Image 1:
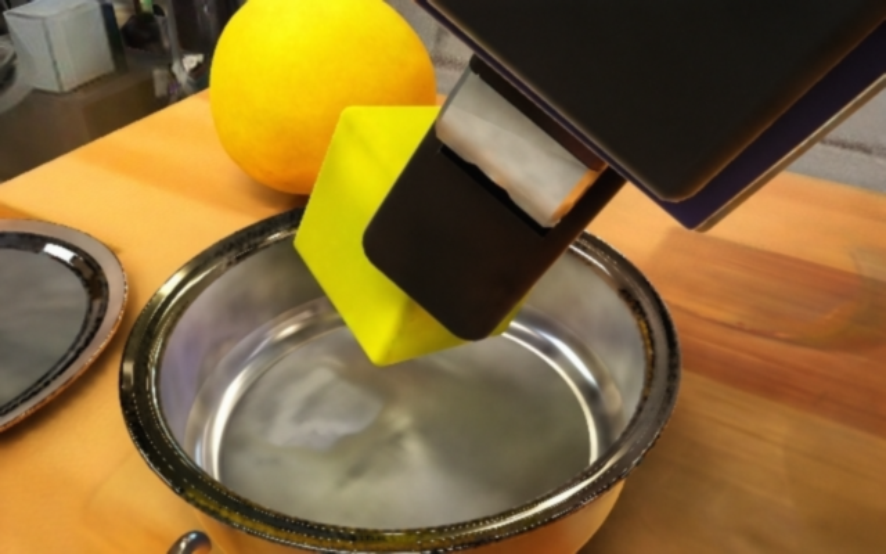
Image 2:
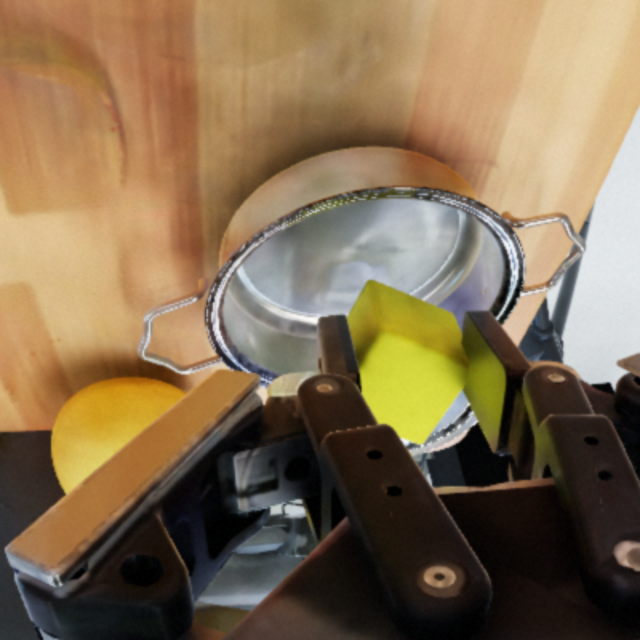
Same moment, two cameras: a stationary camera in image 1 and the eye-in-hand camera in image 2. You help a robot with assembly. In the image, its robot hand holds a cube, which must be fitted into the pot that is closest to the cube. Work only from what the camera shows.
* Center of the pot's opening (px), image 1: (403, 322)
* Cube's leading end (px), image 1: (399, 291)
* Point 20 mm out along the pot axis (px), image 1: (398, 230)
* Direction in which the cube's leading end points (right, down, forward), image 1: [-0.38, 0.71, 0.59]
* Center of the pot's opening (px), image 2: (370, 312)
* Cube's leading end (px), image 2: (389, 334)
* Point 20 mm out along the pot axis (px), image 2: (383, 366)
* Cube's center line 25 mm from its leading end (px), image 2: (401, 383)
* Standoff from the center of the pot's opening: 10.0 mm
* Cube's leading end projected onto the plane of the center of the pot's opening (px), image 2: (382, 307)
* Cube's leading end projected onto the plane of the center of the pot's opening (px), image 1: (401, 336)

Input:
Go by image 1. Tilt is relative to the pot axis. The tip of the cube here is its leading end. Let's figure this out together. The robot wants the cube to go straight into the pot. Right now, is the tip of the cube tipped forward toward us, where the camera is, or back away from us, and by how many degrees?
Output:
Back away from us, 7 degrees.

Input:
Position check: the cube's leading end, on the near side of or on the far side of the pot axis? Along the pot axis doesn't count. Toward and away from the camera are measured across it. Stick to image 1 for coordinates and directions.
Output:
Near side

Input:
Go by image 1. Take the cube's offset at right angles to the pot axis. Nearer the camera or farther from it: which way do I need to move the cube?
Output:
Farther from it.

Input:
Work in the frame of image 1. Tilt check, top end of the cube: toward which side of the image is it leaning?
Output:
Right

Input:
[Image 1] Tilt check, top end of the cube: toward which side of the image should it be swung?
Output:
Left

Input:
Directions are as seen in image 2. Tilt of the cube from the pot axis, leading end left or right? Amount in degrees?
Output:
0°
